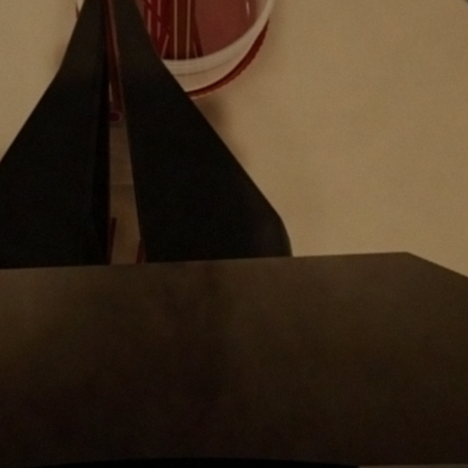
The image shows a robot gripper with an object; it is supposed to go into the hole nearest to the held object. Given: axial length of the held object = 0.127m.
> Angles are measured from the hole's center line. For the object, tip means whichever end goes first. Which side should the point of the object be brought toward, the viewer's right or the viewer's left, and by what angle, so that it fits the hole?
The viewer's right, 2°
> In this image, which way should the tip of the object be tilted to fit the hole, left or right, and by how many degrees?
Right, 2 degrees
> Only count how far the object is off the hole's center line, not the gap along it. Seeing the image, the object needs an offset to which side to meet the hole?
The left
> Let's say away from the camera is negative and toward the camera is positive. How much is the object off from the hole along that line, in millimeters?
+9.4 mm
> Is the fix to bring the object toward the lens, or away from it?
Away from the lens, 9.4 mm.
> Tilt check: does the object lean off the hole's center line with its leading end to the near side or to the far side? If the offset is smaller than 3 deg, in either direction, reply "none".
near side
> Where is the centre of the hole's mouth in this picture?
(108, 117)
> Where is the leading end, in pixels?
(123, 108)
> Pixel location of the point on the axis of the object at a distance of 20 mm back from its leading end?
(118, 73)
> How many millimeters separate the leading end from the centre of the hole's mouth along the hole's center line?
21.9 mm
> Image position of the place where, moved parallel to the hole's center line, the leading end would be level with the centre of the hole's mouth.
(129, 137)
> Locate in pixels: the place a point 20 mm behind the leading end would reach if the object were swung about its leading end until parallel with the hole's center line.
(117, 77)
